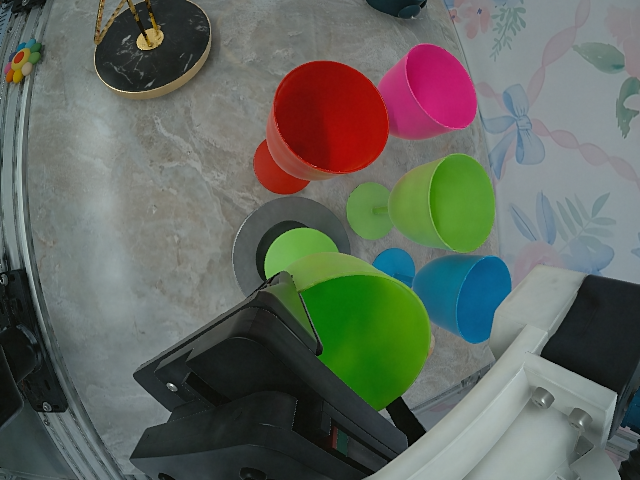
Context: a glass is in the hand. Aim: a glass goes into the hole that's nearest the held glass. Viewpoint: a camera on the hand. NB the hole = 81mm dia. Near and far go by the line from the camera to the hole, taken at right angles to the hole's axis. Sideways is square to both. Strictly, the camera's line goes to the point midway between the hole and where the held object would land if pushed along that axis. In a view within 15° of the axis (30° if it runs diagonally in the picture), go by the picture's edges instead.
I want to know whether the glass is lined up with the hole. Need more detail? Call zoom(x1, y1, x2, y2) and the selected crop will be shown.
zoom(220, 120, 540, 440)
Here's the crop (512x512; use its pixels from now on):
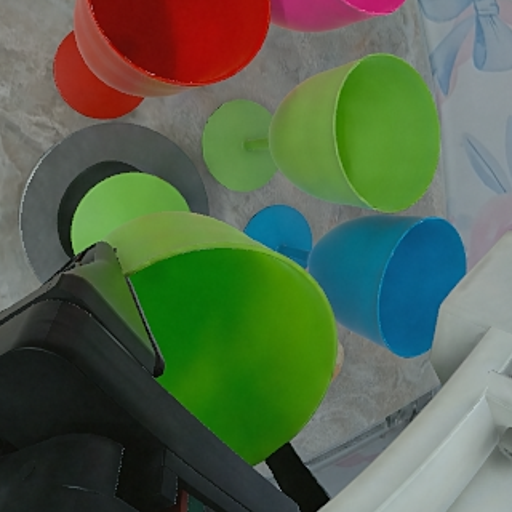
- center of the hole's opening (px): (118, 221)
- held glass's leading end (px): (133, 233)
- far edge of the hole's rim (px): (171, 246)
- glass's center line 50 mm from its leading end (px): (145, 258)
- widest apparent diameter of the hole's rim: 123 px
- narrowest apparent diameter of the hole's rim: 119 px
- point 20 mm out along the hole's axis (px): (126, 224)
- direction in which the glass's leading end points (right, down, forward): [-0.18, -0.17, 0.97]
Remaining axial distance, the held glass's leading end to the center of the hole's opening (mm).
Unclear when looking along the axis: roughly 15 to 46 mm. A side view would settle it.
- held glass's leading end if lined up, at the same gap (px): (127, 225)
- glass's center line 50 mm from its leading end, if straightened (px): (158, 246)
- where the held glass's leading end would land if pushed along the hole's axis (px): (124, 229)
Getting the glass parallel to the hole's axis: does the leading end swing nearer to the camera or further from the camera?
nearer
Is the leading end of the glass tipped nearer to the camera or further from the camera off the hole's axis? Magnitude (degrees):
further, 4°
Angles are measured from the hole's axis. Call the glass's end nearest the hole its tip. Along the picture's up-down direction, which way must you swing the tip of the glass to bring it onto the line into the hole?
Downward
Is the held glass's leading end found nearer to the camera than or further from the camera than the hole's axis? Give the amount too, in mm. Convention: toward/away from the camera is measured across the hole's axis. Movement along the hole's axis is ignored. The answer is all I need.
further, 5.5 mm
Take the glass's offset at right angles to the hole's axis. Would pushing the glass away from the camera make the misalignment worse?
Yes
